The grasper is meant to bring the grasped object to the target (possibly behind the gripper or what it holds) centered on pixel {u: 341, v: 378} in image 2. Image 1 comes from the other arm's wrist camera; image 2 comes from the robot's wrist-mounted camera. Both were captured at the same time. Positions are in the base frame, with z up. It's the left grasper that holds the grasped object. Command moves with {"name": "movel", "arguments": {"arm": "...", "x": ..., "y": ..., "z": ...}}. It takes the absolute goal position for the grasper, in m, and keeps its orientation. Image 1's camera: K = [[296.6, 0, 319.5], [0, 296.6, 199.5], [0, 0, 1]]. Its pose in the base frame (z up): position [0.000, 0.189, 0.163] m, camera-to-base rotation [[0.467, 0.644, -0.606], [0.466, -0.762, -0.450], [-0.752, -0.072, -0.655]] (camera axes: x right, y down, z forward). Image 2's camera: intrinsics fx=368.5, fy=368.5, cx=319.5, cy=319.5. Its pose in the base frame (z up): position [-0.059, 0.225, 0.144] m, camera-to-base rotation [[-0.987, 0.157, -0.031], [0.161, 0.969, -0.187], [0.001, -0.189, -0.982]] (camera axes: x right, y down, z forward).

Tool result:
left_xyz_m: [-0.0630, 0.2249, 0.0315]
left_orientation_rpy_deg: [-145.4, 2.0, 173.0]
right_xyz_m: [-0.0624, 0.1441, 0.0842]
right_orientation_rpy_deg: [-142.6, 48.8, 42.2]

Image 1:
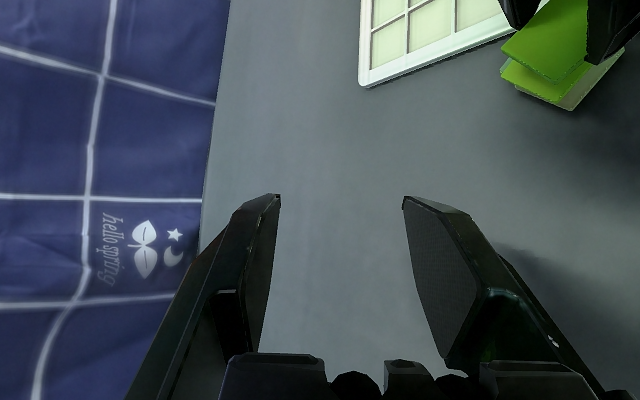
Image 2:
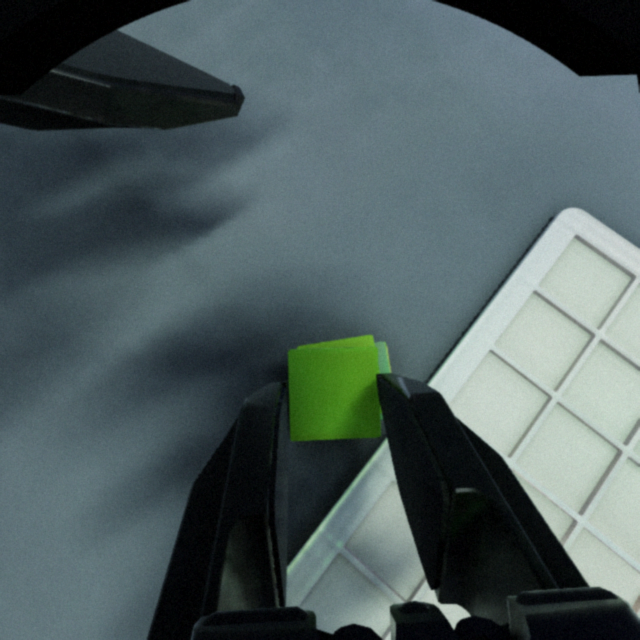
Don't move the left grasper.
{"name": "movel", "arguments": {"arm": "left", "x": -0.0630, "y": 0.2249, "z": 0.0315}}
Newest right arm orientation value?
[-142.6, 48.8, 42.2]
